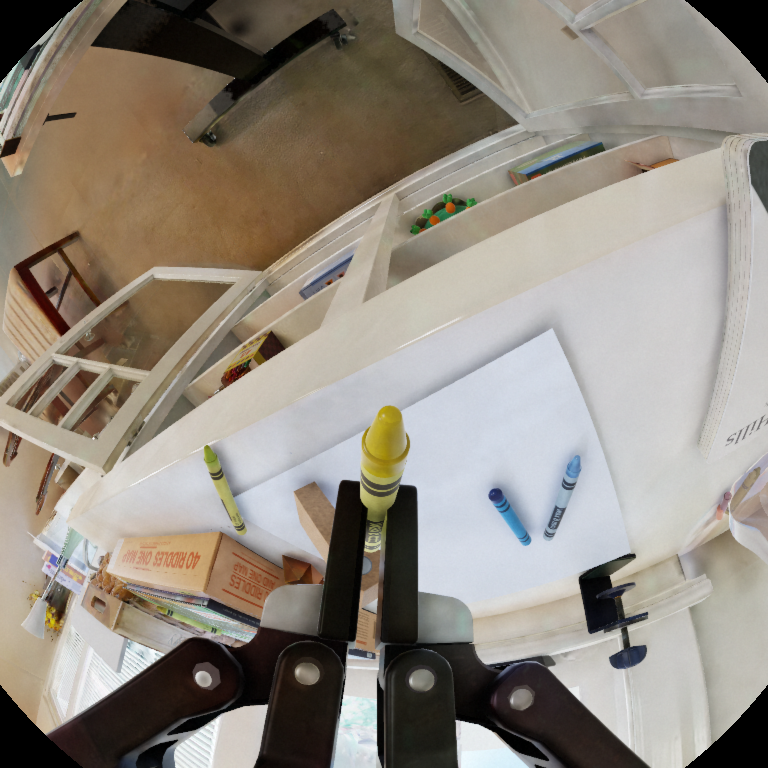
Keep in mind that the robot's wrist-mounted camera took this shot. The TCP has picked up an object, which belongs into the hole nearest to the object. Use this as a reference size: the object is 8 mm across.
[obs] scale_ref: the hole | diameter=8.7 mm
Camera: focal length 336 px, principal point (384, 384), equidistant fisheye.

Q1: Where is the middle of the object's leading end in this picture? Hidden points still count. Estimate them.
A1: (370, 542)
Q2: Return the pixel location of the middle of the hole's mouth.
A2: (361, 565)
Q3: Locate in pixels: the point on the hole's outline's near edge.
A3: (359, 574)
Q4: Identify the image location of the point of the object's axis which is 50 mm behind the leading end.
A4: (376, 504)
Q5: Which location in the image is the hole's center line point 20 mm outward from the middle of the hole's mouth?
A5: (363, 548)
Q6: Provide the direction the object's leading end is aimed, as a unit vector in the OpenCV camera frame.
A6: [-0.07, 0.62, 0.78]
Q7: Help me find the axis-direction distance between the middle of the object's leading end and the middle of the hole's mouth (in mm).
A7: 28 mm
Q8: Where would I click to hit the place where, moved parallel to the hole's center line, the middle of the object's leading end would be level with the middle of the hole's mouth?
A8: (366, 566)
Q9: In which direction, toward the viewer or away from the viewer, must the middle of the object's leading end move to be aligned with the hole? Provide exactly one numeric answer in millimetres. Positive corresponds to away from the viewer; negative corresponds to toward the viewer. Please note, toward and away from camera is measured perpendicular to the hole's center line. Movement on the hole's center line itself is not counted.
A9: 0
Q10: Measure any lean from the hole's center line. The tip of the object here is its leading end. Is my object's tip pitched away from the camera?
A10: Yes.
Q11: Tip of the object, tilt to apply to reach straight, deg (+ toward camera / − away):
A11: 13°
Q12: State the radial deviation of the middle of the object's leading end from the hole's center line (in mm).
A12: 2 mm
